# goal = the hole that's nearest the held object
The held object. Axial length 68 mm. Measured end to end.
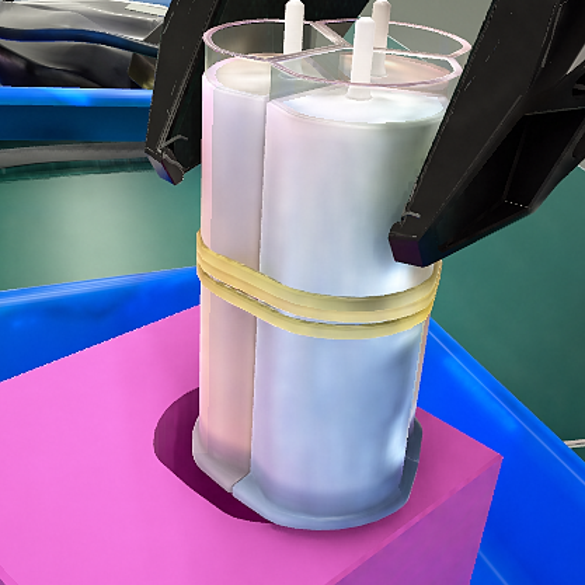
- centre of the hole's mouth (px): (272, 440)
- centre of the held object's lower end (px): (310, 445)
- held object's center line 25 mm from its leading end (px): (321, 314)
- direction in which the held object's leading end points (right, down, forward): [-0.05, 0.85, 0.53]
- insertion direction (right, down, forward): [-0.07, 0.85, 0.52]
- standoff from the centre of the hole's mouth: 1.5 mm
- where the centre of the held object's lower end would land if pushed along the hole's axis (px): (309, 452)
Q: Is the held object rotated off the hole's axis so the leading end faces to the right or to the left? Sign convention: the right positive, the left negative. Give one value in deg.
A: 1
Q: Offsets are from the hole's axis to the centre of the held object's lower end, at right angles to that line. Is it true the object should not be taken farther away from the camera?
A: No
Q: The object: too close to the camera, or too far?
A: Too close
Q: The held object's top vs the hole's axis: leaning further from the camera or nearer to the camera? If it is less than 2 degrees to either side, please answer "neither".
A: neither
